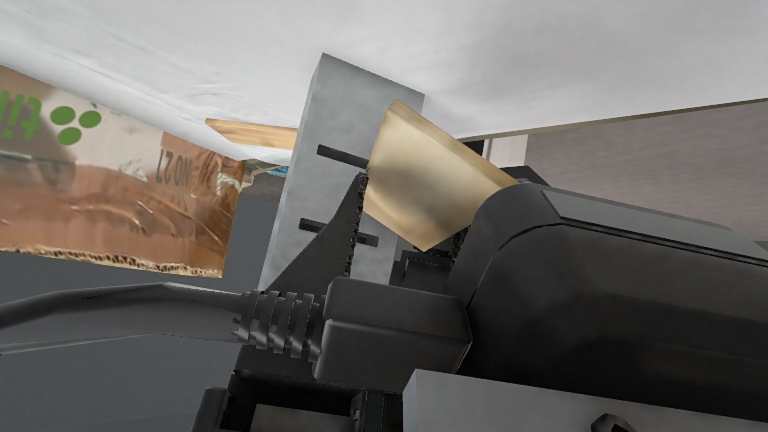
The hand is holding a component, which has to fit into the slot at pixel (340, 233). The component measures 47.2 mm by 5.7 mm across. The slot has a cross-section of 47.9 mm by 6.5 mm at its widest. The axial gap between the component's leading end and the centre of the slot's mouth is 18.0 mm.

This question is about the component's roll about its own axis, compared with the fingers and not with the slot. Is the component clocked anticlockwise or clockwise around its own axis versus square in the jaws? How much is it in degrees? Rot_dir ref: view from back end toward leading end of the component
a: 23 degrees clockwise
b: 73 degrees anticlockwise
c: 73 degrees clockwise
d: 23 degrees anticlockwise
a
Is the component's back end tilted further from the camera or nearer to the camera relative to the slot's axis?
nearer
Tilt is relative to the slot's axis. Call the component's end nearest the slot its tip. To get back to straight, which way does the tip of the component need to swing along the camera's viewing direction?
Toward the camera
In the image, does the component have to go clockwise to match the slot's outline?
No.
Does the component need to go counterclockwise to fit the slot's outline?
Yes
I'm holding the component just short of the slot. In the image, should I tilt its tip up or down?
Up
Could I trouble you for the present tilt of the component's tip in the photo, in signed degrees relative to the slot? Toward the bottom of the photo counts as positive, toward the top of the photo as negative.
+11°
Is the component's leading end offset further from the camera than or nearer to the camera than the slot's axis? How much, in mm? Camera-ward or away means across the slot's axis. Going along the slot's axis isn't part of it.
further, 24.6 mm
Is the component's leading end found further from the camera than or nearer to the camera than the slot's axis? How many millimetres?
further, 24.6 mm
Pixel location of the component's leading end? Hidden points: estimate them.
[391, 224]
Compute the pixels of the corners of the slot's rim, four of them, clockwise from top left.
[300, 217], [379, 236], [377, 247], [298, 228]
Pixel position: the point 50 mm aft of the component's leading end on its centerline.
[414, 196]
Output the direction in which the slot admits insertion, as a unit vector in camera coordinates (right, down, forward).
[-0.37, 0.09, 0.92]
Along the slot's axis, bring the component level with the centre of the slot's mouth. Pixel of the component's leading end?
[379, 226]
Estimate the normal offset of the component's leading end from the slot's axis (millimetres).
24.7 mm
